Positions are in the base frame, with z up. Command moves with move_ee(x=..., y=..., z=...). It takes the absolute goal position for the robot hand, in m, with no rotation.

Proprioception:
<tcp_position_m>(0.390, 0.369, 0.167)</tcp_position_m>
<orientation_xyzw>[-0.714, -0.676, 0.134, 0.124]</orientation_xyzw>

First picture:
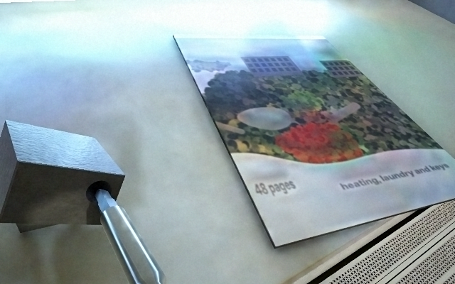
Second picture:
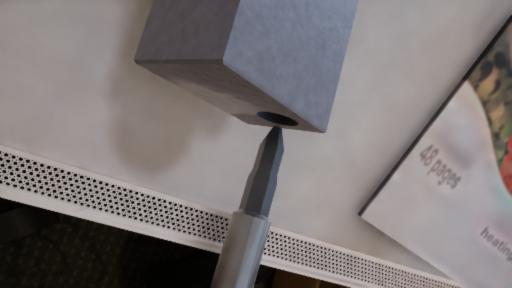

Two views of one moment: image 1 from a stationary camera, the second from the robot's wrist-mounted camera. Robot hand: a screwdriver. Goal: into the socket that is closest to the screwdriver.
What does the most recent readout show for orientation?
[-0.714, -0.676, 0.134, 0.124]
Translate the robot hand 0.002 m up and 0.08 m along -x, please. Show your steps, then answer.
Now at (0.390, 0.369, 0.167)
Move by (-0.080, 0.000, 0.002)
x: 0.390 - 0.080 = 0.310
y: 0.369 + 0.000 = 0.369
z: 0.167 + 0.002 = 0.169
=> move_ee(x=0.310, y=0.369, z=0.169)
